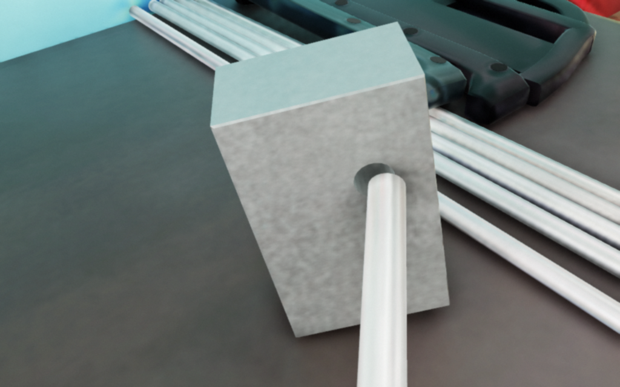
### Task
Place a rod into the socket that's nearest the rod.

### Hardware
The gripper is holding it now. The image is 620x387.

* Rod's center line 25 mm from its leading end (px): (385, 250)
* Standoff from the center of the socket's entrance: 3.7 mm
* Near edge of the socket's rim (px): (369, 163)
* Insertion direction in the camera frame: [-0.09, -0.63, 0.77]
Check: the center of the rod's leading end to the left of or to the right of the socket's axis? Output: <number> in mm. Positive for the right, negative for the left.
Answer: 3.1
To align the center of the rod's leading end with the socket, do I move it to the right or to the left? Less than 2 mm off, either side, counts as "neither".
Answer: Left
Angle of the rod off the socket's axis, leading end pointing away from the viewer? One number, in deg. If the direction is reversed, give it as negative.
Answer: -4
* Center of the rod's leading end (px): (386, 186)
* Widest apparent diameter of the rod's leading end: 38 px
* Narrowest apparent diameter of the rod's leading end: 26 px
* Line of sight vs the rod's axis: 46°
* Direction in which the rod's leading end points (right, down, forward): [0.11, -0.73, 0.68]
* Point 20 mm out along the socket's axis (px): (386, 222)
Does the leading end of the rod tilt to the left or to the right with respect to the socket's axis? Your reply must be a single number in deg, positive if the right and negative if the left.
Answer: 13
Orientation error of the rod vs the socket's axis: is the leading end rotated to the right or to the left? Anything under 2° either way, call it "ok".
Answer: Right
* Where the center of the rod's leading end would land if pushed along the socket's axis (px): (384, 178)
